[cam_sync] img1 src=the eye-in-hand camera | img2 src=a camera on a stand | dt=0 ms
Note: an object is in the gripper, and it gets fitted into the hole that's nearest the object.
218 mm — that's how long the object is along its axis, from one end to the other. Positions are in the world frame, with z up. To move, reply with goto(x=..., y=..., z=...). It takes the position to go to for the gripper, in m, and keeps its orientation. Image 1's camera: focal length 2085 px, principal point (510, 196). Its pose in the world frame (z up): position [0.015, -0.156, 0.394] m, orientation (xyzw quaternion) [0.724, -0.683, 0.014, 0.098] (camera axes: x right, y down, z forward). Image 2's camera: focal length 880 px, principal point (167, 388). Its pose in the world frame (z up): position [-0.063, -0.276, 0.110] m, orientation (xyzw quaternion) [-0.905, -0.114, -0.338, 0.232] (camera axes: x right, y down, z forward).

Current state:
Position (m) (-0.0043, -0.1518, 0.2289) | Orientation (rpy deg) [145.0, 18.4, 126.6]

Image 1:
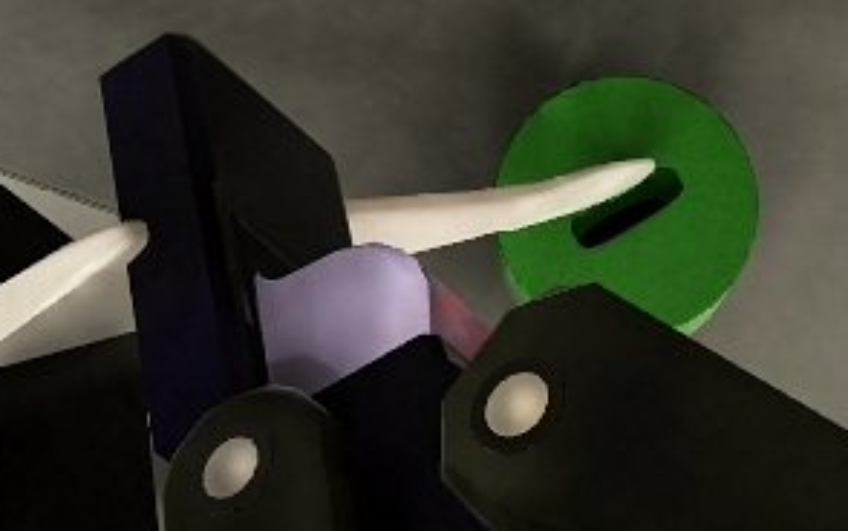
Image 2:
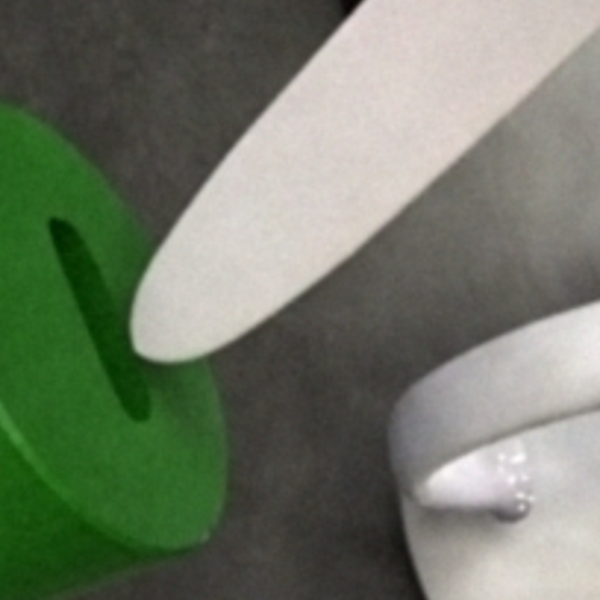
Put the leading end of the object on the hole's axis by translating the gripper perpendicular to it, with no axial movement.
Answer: goto(x=-0.0085, y=-0.1502, z=0.2297)
